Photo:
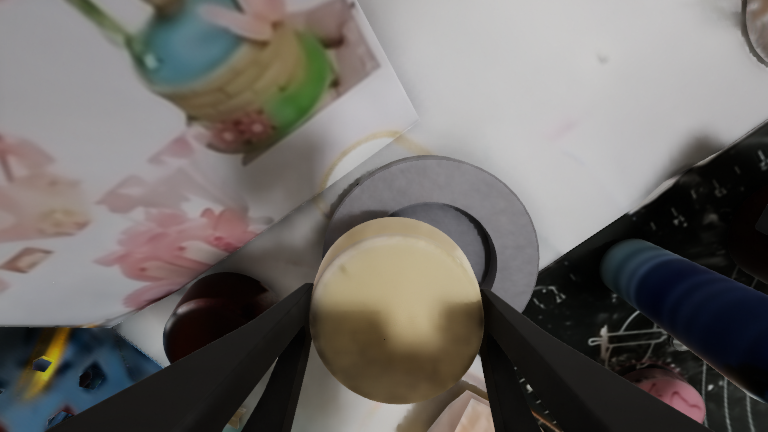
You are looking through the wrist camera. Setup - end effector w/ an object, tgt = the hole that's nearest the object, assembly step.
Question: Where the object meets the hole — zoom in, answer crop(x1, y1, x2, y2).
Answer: crop(250, 100, 560, 410)
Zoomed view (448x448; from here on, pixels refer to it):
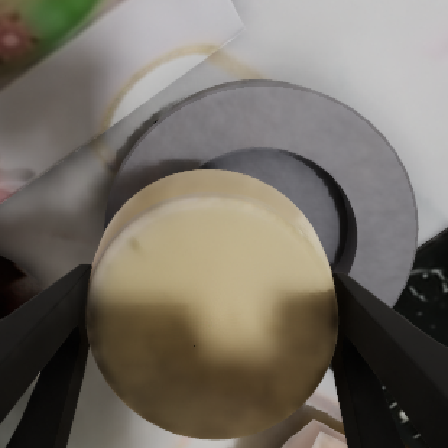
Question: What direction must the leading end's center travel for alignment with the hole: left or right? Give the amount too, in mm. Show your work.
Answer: Leading end at (210, 284), hole at (259, 241)
Gap along the axis ≈ 34.2 mm
Pushed straight in, it lands at (210, 238)
Its miss has a component of 47.5 px left
Scale that way ≈ 2.86 px/mm
Offset = 47.5 / 2.86 = 16.6 mm
So: right, 16.6 mm
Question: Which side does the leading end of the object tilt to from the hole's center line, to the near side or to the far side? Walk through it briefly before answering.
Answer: If it were straight, the object would be seen about 27° from end-on
It's seen about 17° from end-on
Its tail end leans 27 - 17 = 10° to the near side, so its leading end points to the far side
So: far side
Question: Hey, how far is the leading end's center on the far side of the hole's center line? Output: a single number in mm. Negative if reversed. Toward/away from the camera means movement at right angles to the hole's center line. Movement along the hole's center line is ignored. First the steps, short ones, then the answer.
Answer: Leading end at (210, 284), hole at (259, 241)
Gap along the axis ≈ 34.2 mm
Pushed straight in, it lands at (210, 238)
Its miss has a component of 8.4 px to the near side
Scale that way ≈ 2.68 px/mm
Offset = 8.4 / 2.68 = 3.1 mm
So: -3.1
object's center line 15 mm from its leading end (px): (209, 302)
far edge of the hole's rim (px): (268, 327)
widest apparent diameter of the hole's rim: 195 px
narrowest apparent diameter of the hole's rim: 178 px
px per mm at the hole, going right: 2.9
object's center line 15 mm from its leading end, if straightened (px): (209, 313)
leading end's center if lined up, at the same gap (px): (270, 288)
